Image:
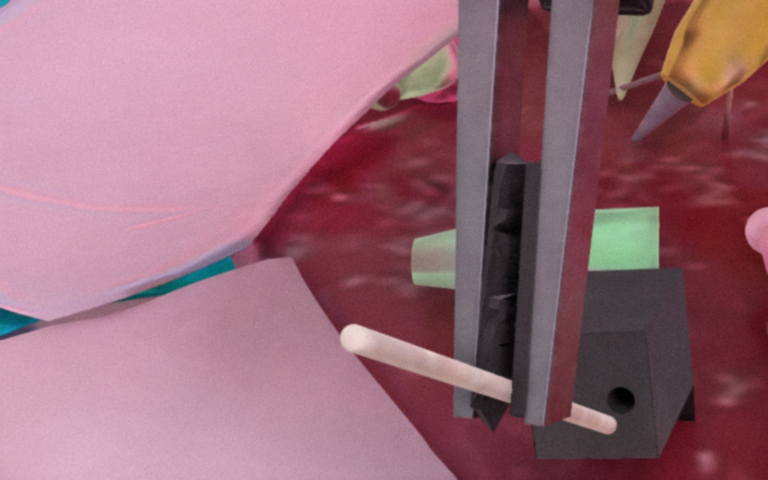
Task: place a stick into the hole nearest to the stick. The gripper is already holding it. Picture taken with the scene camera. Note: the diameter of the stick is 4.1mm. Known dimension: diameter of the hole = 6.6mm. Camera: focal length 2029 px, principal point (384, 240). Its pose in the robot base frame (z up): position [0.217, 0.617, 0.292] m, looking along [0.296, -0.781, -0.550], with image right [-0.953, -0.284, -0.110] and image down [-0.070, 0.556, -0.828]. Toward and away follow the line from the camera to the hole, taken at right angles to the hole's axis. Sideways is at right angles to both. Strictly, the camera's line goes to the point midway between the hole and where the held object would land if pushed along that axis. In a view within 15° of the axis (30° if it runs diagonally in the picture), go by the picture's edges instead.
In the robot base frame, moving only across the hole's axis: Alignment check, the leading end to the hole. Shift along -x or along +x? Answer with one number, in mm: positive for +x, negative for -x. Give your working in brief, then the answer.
Move right ≈ -0.2 mm, along [-0.90, 0.13, -0.42]
Move to the far side ≈ -0.2 mm, along [0.44, 0.27, -0.86]
x: -0.2 × -0.9 + -0.2 × 0.44 = 0.1 mm
Answer: 0.1
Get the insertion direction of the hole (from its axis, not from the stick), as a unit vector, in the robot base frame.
[0.00, -0.95, -0.30]
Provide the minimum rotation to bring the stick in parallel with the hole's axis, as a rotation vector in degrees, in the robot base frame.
[-25, -1, 2]
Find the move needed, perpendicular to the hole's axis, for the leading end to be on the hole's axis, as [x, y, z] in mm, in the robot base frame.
[0.1, -0.1, 0.3]
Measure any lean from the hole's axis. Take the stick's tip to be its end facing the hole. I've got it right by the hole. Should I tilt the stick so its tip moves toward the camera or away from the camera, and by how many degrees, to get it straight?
Tip toward the camera, 22°
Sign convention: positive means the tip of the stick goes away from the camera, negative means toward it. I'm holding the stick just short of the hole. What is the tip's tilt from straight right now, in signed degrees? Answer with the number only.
22
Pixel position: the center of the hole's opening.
(620, 400)
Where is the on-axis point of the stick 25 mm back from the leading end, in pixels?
(583, 416)
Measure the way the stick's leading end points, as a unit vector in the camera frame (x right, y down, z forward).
[0.32, 0.16, 0.94]
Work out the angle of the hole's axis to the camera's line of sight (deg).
24
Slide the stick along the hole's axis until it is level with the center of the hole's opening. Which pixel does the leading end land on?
(621, 401)
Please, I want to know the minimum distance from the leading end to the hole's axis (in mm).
0.3
